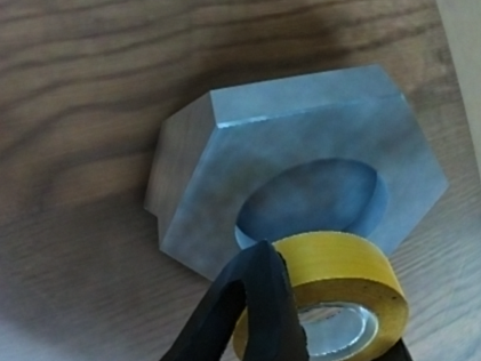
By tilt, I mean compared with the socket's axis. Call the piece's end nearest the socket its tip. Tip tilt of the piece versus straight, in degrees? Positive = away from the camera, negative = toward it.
+10°
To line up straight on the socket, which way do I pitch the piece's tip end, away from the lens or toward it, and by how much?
Toward the lens, 10°
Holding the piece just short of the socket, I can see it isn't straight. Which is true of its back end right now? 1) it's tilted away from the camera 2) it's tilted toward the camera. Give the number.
2
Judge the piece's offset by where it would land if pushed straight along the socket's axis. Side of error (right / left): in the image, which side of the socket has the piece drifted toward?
Left
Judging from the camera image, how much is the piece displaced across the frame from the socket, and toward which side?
9.6 mm toward the left
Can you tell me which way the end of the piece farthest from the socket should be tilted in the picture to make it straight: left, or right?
Right
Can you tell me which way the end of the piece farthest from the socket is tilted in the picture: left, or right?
Left
